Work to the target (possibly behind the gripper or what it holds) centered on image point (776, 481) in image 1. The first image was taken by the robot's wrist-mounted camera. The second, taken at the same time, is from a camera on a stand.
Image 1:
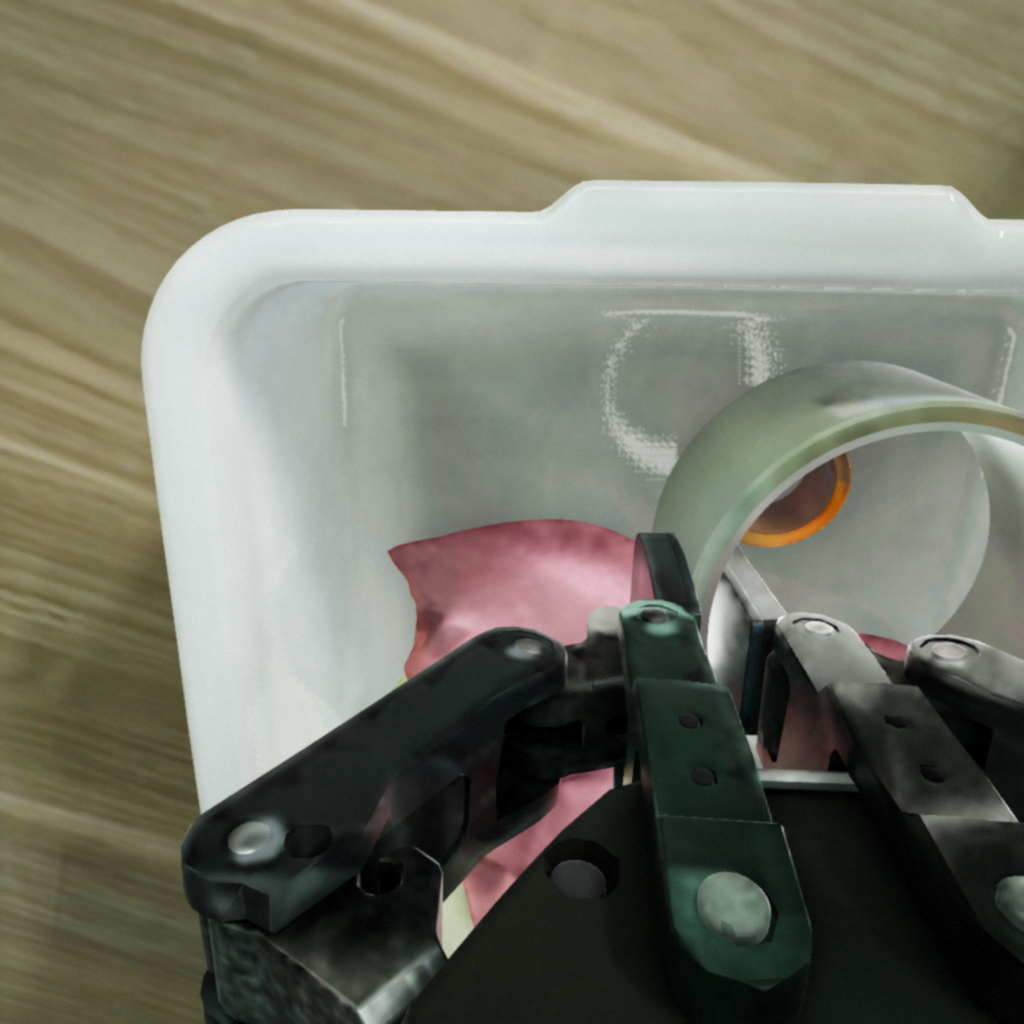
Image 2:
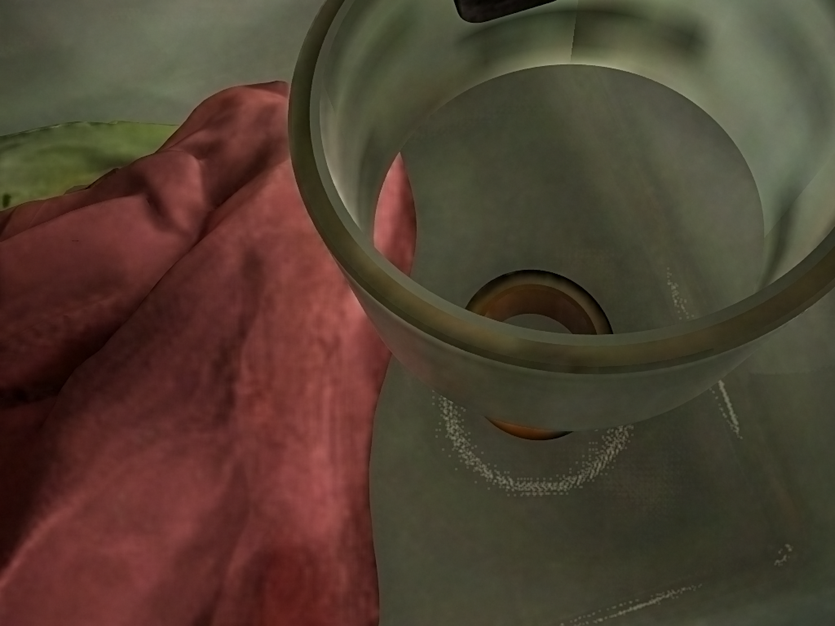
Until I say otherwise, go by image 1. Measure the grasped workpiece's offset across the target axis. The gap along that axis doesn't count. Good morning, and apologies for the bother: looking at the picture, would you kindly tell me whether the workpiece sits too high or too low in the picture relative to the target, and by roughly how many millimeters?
Too high, by 5.8 mm
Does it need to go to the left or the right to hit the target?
right
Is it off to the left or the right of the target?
left
